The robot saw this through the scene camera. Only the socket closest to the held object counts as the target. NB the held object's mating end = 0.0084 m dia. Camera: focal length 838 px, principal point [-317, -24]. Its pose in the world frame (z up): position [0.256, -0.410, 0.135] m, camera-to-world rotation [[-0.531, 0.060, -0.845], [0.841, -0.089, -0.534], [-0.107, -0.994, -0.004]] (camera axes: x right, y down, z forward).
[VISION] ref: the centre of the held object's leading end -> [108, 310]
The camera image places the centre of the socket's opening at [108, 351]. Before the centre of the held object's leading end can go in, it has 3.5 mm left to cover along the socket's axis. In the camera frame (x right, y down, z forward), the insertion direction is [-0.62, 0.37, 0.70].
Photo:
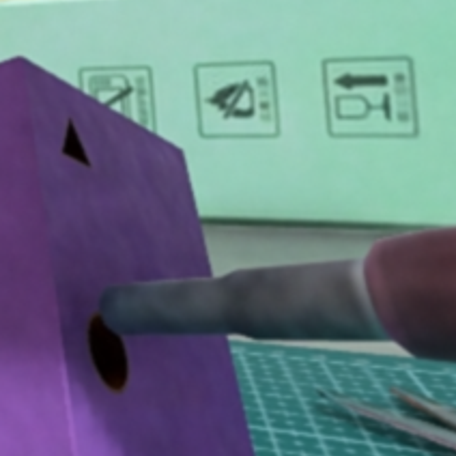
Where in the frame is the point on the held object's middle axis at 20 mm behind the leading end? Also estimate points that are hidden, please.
[277, 303]

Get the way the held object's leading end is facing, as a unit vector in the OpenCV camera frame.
[-0.63, 0.32, 0.71]

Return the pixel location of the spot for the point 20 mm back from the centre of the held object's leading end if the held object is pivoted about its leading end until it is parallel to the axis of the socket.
[274, 294]

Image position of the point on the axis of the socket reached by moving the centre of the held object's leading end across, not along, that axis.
[133, 350]

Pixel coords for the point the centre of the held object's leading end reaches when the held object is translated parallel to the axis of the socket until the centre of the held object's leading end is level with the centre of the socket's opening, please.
[83, 312]

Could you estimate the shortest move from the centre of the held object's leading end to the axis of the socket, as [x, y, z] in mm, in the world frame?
[-1.7, 2.3, -5.8]

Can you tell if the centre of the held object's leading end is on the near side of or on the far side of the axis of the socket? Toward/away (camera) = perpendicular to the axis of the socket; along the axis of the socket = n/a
near side

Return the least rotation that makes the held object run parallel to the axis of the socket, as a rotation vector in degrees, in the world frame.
[3, -1, 0]

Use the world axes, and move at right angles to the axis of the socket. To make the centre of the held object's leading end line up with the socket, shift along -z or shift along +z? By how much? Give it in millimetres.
5.8 mm -z

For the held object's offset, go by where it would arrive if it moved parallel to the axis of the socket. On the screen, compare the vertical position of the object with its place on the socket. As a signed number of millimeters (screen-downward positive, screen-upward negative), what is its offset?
-5.1 mm

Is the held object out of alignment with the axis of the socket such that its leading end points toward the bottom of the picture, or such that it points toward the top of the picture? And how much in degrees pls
3 degrees up

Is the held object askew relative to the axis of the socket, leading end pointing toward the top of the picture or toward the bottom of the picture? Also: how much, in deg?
3 degrees up
